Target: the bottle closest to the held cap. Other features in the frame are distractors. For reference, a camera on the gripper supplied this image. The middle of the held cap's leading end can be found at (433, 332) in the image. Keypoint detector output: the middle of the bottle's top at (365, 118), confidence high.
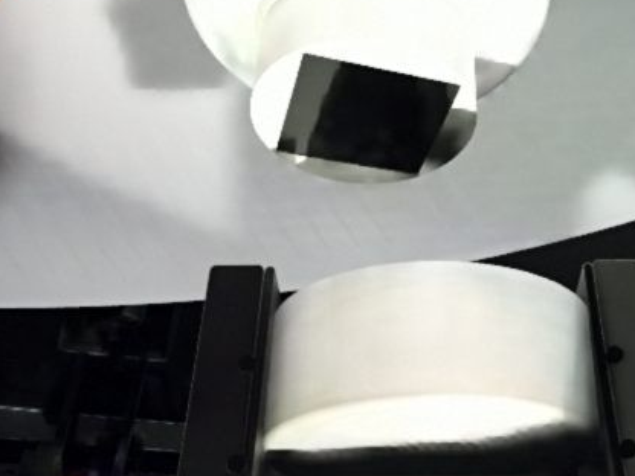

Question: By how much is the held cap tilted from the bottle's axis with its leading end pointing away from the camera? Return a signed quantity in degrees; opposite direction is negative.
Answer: -4
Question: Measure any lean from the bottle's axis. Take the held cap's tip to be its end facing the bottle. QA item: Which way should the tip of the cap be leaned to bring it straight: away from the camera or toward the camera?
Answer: The tip should be leaned 4° away from the camera.
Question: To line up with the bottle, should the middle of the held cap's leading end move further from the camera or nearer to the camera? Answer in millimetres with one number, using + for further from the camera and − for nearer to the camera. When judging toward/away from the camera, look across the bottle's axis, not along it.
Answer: -5.8
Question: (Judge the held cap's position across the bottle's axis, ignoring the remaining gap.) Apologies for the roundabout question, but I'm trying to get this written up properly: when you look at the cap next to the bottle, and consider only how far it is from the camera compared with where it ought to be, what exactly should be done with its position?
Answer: Move it closer to the camera
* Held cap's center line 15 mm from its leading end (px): (433, 454)
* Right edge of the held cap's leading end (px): (588, 332)
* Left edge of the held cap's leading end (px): (273, 332)
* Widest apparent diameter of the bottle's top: 228 px
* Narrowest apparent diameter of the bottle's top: 145 px
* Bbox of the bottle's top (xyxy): [250, 38, 477, 183]
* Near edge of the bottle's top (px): (362, 37)
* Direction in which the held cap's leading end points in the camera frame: [-0.04, -0.84, 0.53]
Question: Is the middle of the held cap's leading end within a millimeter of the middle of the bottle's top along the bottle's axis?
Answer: No
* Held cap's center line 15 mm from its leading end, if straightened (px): (435, 450)
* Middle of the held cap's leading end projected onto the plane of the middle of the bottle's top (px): (430, 145)
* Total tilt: 4°
